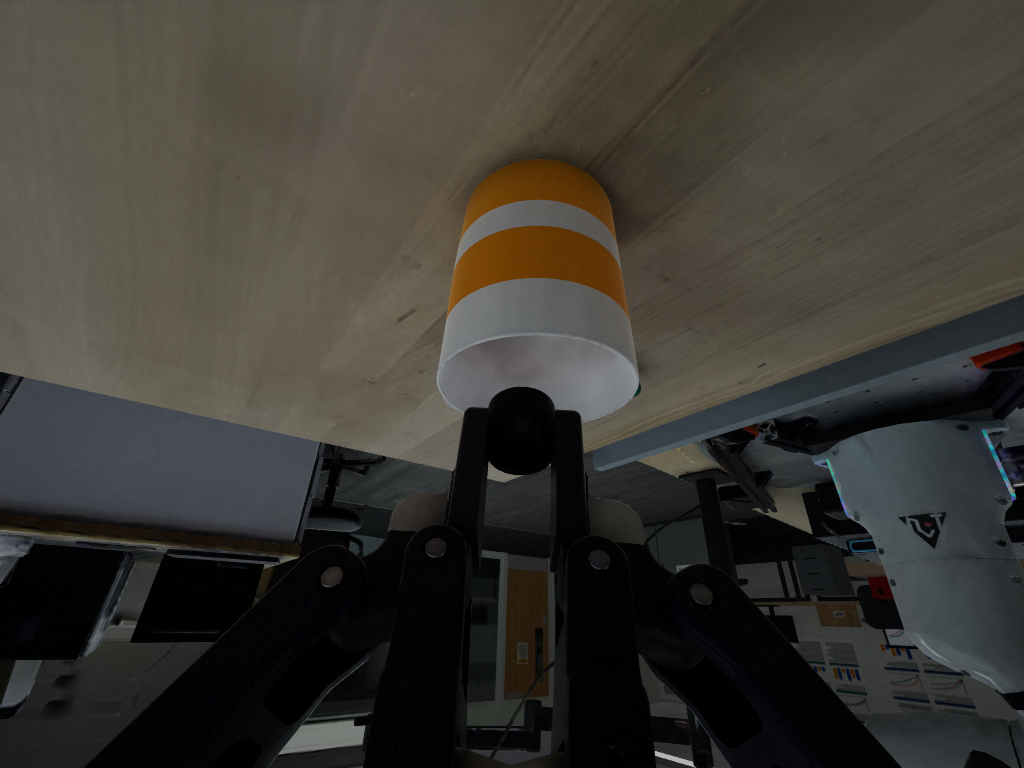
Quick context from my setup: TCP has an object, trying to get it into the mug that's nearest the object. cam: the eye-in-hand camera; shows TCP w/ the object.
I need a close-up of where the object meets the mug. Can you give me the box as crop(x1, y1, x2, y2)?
crop(220, 0, 760, 540)
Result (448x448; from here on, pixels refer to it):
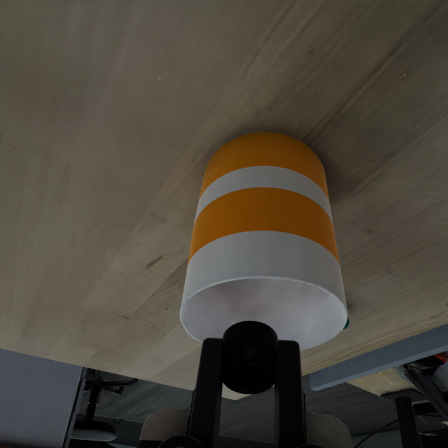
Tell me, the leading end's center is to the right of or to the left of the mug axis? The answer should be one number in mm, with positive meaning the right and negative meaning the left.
-5
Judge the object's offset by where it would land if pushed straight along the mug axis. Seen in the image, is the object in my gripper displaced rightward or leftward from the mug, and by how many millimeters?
Leftward, 5 mm
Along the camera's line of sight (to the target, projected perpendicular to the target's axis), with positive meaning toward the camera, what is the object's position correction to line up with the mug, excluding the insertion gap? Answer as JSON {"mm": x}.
{"mm": -20}
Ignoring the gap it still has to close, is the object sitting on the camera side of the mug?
Yes
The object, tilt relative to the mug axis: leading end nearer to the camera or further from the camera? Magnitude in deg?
20° further
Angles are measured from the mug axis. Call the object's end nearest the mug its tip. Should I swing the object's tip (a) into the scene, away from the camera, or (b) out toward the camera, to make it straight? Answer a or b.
b
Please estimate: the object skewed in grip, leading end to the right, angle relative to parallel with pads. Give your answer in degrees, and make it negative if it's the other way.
0
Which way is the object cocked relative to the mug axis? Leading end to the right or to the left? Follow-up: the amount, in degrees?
0°
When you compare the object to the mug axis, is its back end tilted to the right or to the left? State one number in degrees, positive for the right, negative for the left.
0
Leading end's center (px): x=250, y=341
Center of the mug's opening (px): x=262, y=322
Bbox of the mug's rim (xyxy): [182, 277, 344, 353]
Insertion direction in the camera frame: [0.03, -0.88, 0.47]
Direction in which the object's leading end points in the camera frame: [0.04, -0.67, 0.74]
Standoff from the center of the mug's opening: 18 mm
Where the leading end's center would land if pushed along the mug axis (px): x=250, y=299
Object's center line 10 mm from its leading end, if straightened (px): x=249, y=366
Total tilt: 20°
